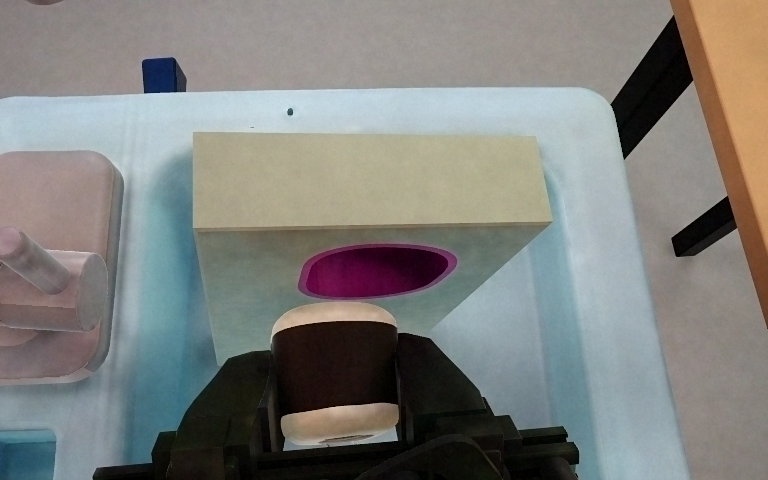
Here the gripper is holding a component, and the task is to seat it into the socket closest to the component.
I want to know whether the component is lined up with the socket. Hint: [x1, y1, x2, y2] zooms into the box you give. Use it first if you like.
[40, 30, 490, 480]
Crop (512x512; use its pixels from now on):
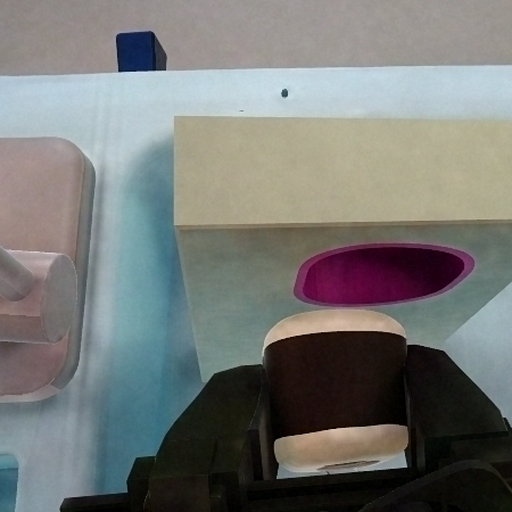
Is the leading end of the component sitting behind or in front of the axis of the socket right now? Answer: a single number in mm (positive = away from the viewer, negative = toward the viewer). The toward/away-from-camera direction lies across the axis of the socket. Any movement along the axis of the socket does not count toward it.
6
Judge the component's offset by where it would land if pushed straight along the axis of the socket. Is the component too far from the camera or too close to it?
Too far from the camera, by 6 mm.
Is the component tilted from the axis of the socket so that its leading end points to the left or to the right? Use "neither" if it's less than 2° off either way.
neither
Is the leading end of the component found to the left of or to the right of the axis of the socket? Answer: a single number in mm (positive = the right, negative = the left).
-13
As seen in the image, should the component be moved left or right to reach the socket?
Right
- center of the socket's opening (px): (380, 278)
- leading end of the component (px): (328, 322)
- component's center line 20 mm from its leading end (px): (335, 405)
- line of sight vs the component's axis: 76°
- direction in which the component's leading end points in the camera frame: [-0.11, -0.93, 0.34]
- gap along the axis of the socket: 8 mm
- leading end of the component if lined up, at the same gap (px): (383, 311)
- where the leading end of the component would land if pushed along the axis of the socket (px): (326, 289)
